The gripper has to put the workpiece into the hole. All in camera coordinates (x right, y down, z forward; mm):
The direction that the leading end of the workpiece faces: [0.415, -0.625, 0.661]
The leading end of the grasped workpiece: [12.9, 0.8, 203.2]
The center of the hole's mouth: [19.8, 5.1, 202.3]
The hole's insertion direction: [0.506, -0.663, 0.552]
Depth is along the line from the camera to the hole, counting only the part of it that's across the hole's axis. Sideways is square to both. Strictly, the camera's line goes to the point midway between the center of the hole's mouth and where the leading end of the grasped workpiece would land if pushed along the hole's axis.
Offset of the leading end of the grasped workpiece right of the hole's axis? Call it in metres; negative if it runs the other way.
-0.0081
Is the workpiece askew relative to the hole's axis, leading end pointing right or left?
Left
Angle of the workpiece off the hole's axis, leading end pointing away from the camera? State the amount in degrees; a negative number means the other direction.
8
